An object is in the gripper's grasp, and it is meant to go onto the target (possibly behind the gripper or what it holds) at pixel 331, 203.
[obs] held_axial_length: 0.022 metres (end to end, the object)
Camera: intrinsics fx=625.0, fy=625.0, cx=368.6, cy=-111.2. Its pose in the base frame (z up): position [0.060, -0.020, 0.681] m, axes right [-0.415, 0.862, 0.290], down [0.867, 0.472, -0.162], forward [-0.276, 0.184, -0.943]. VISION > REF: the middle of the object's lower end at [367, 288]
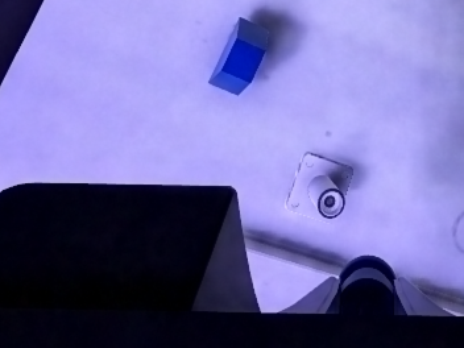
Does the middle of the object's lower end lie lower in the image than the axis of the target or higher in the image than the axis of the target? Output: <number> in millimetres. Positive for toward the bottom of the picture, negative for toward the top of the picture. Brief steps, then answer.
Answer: Leading end at [367, 288], target at [331, 203]
Gap along the axis ≈ 37.0 mm
Pushed straight on, it lands at [331, 233]
Its miss has a component of 29.3 px toward the bottom of the picture
Scale that way ≈ 3.63 px/mm
Offset = 29.3 / 3.63 = 8.1 mm
Answer: 8.1

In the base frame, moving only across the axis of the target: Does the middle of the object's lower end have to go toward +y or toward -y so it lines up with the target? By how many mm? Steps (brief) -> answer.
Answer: Move to the right ≈ -0.1 mm, along [-0.43, 0.90, 0.00]
Move toward the bottom of the picture ≈ -8.1 mm, along [0.90, 0.43, 0.00]
y: -0.1 × 0.9 + -8.1 × 0.43 = -3.6 mm
Answer: 3.6 mm -y

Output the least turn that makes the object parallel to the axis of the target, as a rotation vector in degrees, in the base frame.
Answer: [-17, -3, 0]

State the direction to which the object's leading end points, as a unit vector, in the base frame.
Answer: [-0.06, 0.29, -0.96]

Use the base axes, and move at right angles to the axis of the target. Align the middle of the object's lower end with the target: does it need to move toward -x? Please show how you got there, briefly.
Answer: Move to the right ≈ -0.1 mm, along [-0.43, 0.90, 0.00]
Move toward the bottom of the picture ≈ -8.1 mm, along [0.90, 0.43, 0.00]
x: -0.1 × -0.43 + -8.1 × 0.9 = -7.2 mm
Answer: Yes

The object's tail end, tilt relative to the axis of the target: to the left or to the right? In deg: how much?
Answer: 17° left

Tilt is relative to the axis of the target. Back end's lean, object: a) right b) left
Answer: b

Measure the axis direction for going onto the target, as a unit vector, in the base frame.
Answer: [0.00, 0.00, -1.00]

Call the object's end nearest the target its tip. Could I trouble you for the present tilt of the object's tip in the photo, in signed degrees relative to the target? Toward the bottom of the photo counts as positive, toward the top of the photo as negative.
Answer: +4°

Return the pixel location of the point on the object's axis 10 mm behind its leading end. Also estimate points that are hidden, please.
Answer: [367, 305]

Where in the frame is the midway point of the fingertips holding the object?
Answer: [364, 294]

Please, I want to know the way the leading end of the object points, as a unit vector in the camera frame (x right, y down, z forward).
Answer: [-0.01, 0.24, 0.97]

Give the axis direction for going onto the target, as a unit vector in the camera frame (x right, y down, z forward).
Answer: [-0.29, 0.16, 0.94]

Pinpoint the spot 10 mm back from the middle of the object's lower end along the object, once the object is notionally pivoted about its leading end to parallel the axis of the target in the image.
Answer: [380, 307]

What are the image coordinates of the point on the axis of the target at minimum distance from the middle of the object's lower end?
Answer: [367, 251]
